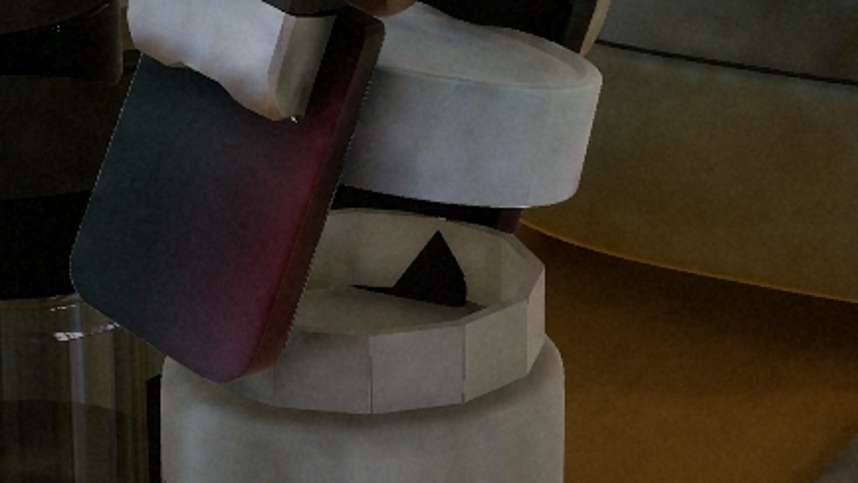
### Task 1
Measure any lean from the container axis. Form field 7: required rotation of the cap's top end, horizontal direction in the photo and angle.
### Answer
Left, 12°
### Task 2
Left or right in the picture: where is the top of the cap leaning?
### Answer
Right
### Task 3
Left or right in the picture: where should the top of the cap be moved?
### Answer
Left
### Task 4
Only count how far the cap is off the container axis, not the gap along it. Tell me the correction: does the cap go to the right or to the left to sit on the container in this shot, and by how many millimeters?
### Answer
To the left, 0.7 millimeters
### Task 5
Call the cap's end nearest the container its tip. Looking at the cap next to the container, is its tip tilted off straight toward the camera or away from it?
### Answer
Its tip is tilted off toward the camera.
